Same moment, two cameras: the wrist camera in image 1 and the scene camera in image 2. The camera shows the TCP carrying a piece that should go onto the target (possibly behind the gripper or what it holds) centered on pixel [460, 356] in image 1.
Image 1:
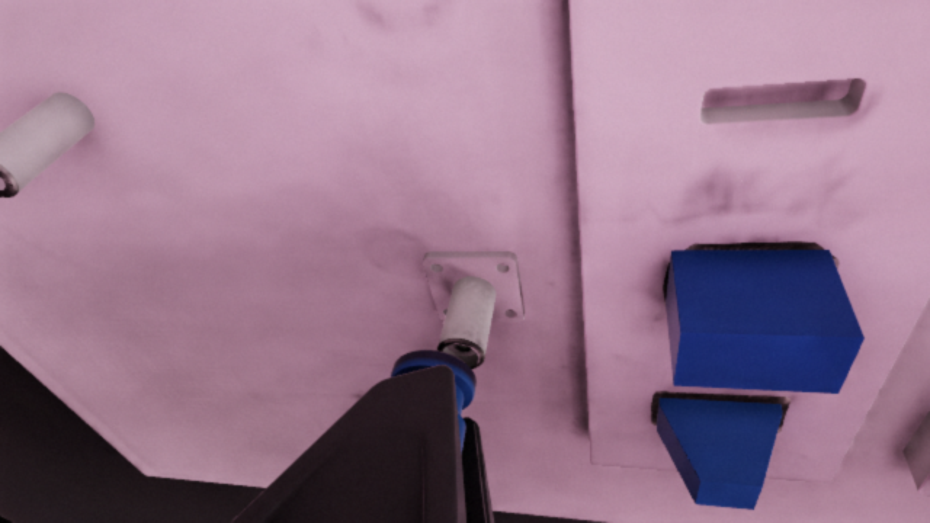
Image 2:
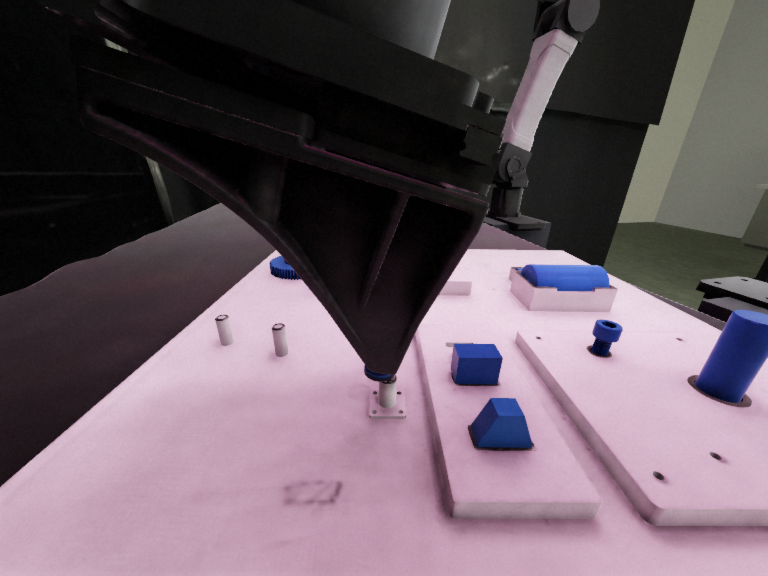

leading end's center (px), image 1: (435, 374)
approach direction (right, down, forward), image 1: [0.17, -0.69, 0.70]
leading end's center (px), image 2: (379, 371)
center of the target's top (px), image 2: (387, 377)
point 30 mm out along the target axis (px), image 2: (389, 320)
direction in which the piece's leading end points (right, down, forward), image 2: [-0.05, 0.92, 0.38]
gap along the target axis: 3.5 mm
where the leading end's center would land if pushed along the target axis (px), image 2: (379, 378)
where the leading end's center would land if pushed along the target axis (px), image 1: (439, 358)
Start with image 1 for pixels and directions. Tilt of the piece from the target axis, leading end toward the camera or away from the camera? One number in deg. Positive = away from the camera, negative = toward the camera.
1
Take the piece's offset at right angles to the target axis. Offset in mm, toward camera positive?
-2.0 mm
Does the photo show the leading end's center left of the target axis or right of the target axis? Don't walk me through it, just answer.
left
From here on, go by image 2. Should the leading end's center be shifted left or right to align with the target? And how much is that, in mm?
right, 3.9 mm
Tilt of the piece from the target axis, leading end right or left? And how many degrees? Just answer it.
left, 2 degrees
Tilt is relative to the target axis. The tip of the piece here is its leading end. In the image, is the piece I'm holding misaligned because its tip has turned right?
No
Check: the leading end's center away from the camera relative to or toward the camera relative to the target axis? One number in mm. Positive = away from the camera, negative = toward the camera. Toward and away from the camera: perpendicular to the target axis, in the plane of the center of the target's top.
-0.8
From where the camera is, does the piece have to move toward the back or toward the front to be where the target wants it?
back
